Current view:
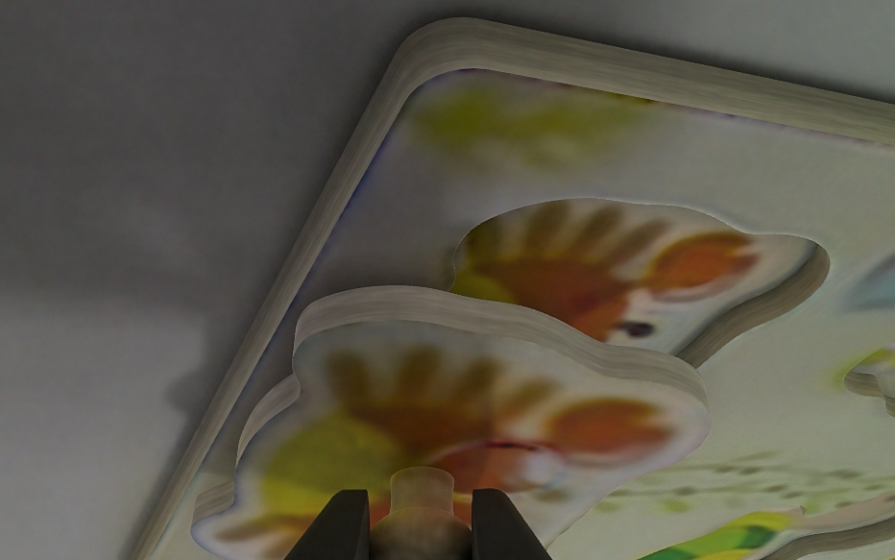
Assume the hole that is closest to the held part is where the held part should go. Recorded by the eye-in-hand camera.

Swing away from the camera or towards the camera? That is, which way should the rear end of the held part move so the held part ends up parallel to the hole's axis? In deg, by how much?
6° away
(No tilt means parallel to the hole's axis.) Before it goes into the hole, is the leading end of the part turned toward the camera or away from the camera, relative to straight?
away
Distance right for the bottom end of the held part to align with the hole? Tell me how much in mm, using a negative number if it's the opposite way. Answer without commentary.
16.1
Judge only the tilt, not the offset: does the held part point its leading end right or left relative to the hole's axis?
right
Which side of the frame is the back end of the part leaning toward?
Left
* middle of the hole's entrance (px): (562, 360)
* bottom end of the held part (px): (434, 457)
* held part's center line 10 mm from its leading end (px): (433, 543)
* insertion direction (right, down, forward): [-0.14, -0.83, 0.54]
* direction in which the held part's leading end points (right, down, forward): [-0.01, -0.78, 0.62]
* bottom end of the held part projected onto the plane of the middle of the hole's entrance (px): (423, 379)
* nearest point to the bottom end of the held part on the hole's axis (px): (578, 437)
